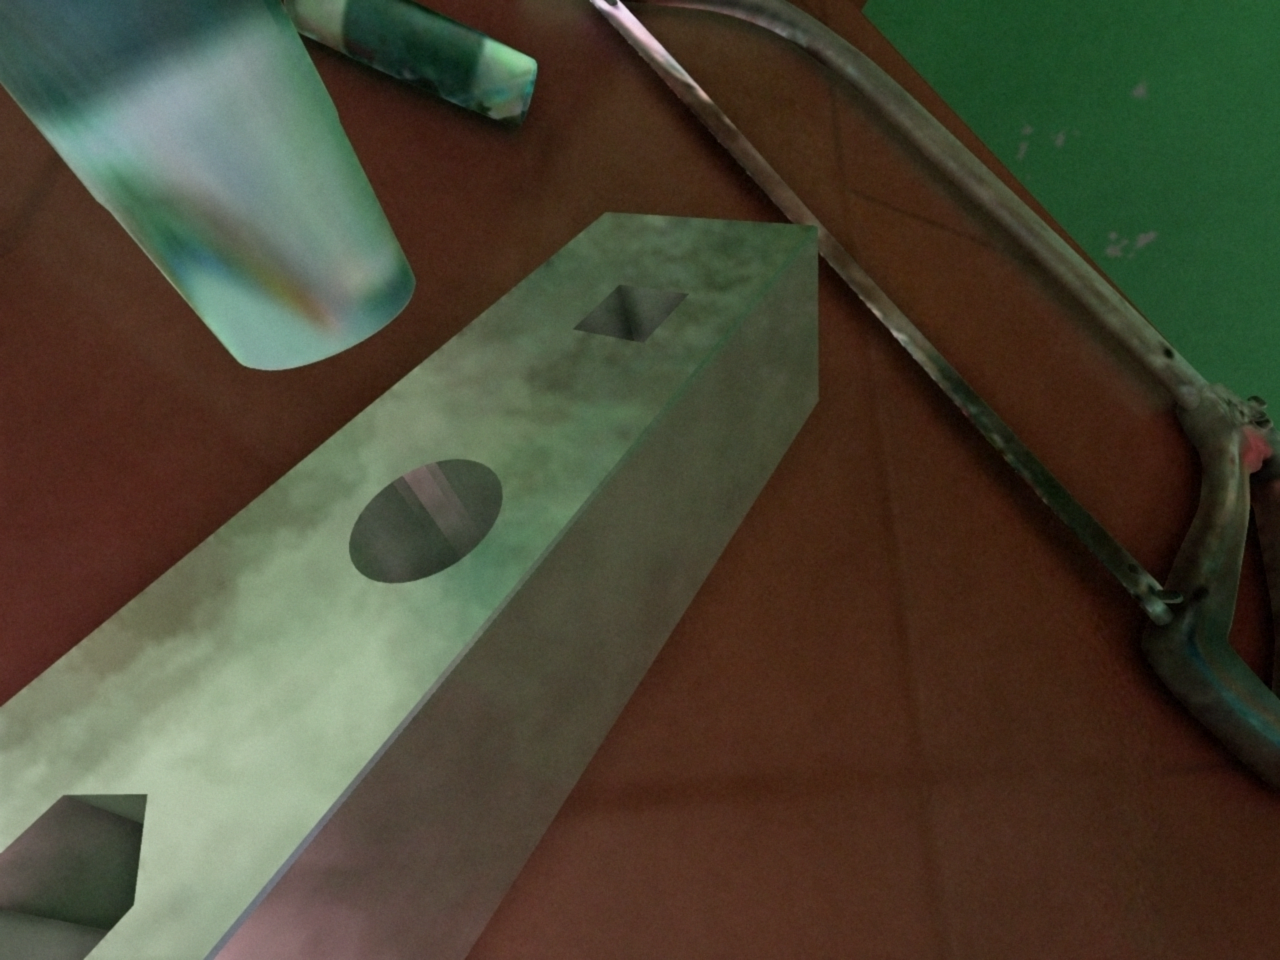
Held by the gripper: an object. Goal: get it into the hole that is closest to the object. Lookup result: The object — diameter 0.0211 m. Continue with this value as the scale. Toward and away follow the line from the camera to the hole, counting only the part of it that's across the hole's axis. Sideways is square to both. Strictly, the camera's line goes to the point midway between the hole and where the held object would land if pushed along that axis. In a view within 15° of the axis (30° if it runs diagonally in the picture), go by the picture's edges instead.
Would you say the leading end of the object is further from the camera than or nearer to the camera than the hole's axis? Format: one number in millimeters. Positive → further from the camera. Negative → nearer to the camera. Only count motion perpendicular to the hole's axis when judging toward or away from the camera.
1
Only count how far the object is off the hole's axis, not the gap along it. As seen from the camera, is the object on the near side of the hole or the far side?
far
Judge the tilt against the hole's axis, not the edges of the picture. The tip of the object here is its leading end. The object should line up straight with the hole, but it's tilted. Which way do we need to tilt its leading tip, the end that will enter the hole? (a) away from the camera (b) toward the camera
a
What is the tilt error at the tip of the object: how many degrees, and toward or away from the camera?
3° toward the camera
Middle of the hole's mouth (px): (426, 515)
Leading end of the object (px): (331, 319)
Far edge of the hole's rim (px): (400, 476)
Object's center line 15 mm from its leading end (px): (236, 173)
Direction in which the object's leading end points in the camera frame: [0.23, 0.70, 0.67]
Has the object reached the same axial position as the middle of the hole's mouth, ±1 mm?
No
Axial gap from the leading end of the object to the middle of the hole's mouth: 29 mm
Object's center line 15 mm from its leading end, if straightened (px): (237, 175)
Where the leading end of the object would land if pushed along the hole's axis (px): (446, 496)
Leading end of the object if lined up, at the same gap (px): (300, 339)
